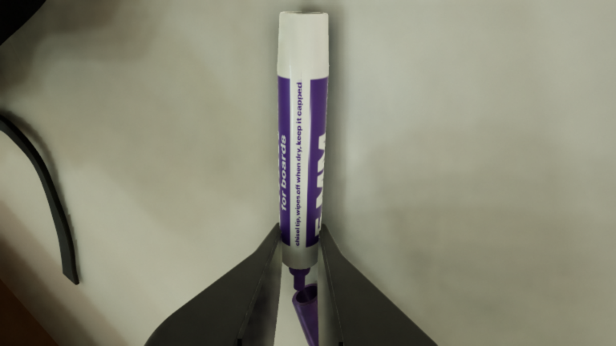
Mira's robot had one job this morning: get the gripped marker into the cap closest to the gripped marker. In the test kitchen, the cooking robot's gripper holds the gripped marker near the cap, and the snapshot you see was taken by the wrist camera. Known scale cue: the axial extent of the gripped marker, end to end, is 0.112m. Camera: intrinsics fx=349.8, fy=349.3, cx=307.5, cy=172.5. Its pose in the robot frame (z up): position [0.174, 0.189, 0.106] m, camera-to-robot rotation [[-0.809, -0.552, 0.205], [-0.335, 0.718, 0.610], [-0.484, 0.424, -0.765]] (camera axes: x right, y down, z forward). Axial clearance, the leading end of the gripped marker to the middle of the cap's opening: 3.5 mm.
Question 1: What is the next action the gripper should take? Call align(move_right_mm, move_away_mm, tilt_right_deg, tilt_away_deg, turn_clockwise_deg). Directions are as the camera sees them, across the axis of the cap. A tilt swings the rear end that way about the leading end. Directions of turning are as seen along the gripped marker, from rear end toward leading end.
align(2.6, -0.2, -19, 18, 0)
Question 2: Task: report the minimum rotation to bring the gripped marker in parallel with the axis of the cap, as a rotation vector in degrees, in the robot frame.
[-1, -2, 25]
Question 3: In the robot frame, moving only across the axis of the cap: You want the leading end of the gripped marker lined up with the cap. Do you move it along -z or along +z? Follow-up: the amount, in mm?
-z, 2 mm
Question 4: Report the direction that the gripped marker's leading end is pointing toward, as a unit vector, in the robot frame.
[-0.38, 0.92, 0.04]
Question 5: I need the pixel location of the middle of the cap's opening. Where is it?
(307, 294)
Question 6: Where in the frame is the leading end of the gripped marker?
(299, 290)
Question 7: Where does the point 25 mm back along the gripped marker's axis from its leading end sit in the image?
(300, 245)
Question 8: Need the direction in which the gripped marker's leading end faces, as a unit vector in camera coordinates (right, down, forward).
[-0.02, 0.89, 0.45]
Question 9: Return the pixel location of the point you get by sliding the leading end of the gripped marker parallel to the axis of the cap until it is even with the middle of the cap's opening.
(302, 296)
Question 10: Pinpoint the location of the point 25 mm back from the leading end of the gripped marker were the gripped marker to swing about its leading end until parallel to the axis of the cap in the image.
(277, 242)
